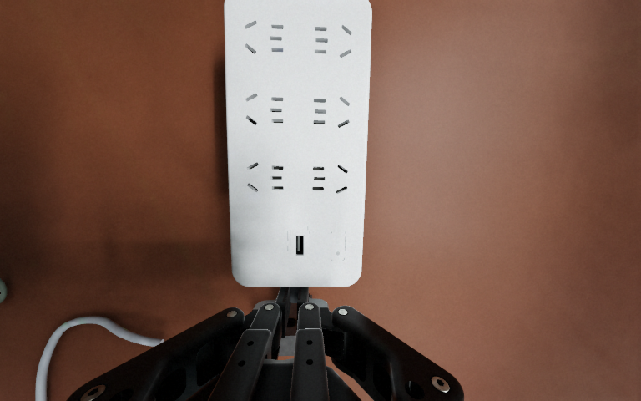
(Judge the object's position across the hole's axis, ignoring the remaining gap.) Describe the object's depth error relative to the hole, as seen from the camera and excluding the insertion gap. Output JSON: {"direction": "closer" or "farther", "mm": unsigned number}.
{"direction": "closer", "mm": 5}
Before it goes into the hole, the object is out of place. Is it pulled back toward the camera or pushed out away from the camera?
Pulled back
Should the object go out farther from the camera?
Yes
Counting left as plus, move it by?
4 mm
